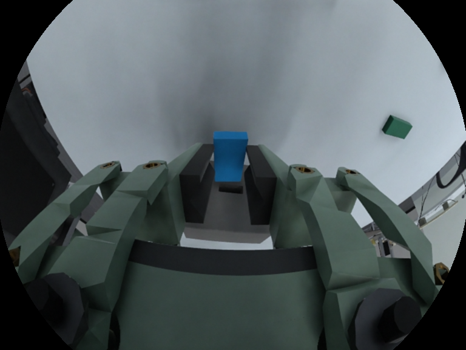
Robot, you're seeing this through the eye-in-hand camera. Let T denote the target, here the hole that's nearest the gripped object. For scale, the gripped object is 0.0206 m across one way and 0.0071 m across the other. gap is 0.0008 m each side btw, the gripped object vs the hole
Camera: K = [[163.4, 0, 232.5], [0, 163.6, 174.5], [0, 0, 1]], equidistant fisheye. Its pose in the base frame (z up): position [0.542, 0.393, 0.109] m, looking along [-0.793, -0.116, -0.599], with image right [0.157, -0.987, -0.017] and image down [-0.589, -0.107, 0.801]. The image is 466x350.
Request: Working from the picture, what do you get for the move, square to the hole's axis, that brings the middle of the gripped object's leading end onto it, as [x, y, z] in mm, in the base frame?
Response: [0.0, -5.5, -2.4]
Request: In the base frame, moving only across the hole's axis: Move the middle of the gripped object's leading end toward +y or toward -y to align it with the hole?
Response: -y
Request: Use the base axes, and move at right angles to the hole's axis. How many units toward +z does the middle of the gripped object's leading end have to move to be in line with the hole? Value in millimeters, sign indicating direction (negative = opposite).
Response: -2.4
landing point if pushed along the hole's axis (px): (224, 190)
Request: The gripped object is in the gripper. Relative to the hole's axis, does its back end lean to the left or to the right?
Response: left
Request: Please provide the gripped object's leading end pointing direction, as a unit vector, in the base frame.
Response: [-1.00, -0.09, 0.00]
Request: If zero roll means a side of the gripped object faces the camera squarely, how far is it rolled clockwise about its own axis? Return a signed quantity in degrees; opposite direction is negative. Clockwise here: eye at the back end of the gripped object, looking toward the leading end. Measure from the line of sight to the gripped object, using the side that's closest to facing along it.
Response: -5.0
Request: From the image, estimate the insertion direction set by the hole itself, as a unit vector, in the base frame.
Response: [-1.00, 0.00, 0.00]
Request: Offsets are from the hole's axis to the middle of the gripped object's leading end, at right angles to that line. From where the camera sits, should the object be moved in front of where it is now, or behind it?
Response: behind
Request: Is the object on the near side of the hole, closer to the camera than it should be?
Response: Yes
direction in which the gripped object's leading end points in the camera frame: [-0.07, 0.60, 0.80]
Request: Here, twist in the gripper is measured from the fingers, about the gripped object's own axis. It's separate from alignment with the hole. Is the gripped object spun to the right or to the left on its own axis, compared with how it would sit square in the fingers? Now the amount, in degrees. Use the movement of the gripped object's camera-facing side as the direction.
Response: 3.8° right
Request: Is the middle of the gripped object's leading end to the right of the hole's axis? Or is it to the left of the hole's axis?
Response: left
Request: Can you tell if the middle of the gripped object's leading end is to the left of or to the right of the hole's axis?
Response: left
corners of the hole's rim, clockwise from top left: (219, 183), (242, 186), (243, 194), (218, 191)
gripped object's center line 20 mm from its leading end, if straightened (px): (231, 161)
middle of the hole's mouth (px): (231, 188)
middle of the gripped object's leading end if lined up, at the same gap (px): (234, 176)
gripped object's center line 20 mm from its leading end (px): (228, 161)
